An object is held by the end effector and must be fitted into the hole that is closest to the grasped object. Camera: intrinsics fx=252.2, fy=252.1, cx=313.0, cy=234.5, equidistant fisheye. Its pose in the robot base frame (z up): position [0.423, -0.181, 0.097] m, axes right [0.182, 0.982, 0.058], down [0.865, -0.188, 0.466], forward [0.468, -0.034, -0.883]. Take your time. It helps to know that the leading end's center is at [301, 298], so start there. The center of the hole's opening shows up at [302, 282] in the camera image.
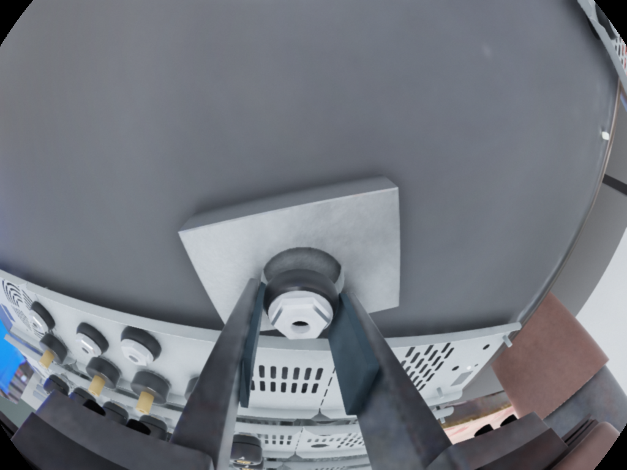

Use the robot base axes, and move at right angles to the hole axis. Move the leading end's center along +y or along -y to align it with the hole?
+y

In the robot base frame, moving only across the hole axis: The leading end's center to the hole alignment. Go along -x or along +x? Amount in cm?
0.4 cm -x

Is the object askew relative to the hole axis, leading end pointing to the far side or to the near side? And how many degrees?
1° to the near side

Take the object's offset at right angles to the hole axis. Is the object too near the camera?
No

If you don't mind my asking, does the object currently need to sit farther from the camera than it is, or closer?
closer

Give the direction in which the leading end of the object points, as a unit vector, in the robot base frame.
[-0.02, 0.04, -1.00]

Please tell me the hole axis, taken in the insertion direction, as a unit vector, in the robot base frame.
[0.00, 0.00, -1.00]

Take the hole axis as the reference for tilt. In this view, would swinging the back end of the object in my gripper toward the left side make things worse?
Yes

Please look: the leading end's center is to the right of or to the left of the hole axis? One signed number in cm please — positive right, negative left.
-0.1

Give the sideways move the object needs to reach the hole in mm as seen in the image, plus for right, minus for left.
+1 mm

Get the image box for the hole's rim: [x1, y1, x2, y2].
[261, 247, 344, 312]

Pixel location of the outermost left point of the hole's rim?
[261, 283]

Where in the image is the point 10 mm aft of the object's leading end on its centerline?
[300, 317]

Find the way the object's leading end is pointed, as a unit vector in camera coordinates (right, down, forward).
[-0.02, -0.49, 0.87]

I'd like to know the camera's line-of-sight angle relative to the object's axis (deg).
44

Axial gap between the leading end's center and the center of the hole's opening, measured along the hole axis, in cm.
0.4 cm

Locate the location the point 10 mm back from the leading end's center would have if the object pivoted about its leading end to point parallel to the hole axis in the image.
[301, 316]

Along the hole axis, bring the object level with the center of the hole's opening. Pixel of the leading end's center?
[300, 292]
